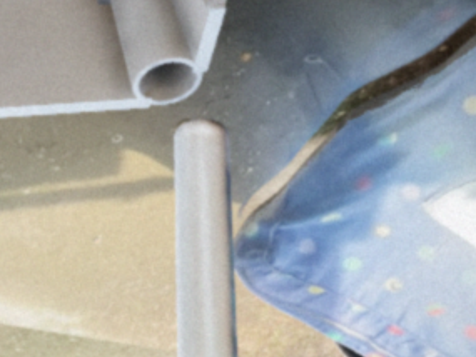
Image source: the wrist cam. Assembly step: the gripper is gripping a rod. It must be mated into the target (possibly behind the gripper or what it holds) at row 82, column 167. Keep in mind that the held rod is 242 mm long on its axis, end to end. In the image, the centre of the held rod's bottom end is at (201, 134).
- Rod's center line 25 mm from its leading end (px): (203, 216)
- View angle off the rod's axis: 55 degrees
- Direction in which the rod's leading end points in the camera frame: [0.00, -0.90, 0.43]
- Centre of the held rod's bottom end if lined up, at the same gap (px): (175, 111)
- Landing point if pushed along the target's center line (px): (193, 106)
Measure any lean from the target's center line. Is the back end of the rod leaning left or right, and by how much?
Left, 12°
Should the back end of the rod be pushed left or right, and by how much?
Right, 12°
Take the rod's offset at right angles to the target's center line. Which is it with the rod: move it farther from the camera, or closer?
Move it closer to the camera, 13.1 mm.
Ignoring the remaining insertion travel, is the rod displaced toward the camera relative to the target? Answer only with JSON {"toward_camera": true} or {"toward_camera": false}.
{"toward_camera": false}
